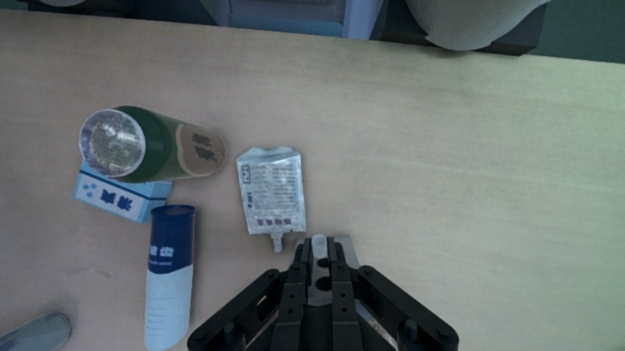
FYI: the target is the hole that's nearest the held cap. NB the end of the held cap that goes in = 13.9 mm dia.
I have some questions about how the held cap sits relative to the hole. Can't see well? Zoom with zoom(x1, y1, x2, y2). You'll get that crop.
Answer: zoom(280, 220, 380, 320)
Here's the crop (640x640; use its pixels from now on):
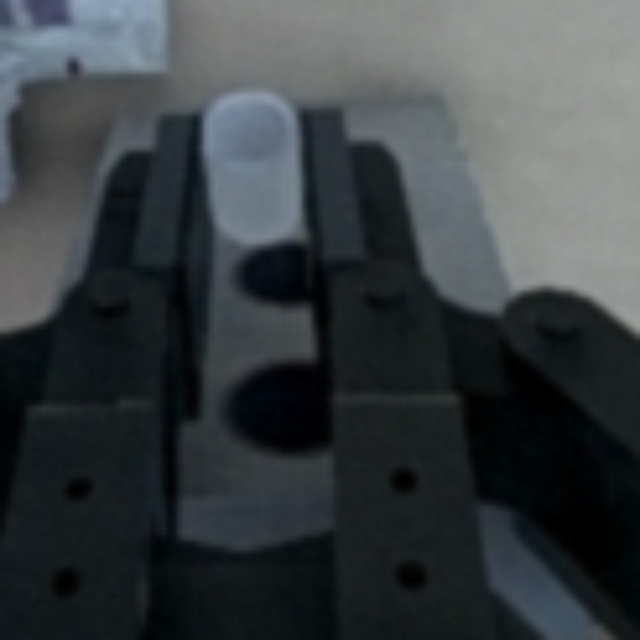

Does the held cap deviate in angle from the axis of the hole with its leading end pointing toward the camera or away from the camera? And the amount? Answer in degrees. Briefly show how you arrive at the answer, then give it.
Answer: If it were straight, the held cap would be seen about 63° from end-on
It's seen about 40° from end-on
Its tail end leans 63 - 40 = 23° toward the camera, so its leading end points away from the camera
Answer: 23° away

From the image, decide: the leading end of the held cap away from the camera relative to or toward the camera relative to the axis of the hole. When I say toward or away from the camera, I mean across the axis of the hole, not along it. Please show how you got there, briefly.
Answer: Leading end at [256, 211], hole at [294, 272]
Gap along the axis ≈ 13.6 mm
Pushed straight in, it lands at [263, 297]
Its miss has a component of 22.7 px toward the camera
Scale that way ≈ 3.55 px/mm
Offset = 22.7 / 3.55 = 6.4 mm
Answer: Toward

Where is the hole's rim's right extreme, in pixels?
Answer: [351, 269]

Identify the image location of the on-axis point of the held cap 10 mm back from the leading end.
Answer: [252, 164]

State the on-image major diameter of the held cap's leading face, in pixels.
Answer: 92

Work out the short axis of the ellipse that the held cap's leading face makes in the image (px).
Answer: 77

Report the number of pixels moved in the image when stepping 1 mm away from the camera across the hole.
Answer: 3.4

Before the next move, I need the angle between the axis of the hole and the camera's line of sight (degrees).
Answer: 61

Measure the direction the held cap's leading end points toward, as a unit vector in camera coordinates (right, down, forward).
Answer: [0.08, 0.88, 0.46]

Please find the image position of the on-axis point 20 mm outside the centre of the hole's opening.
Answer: [286, 149]

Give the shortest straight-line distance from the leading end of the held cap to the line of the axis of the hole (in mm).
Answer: 8.3
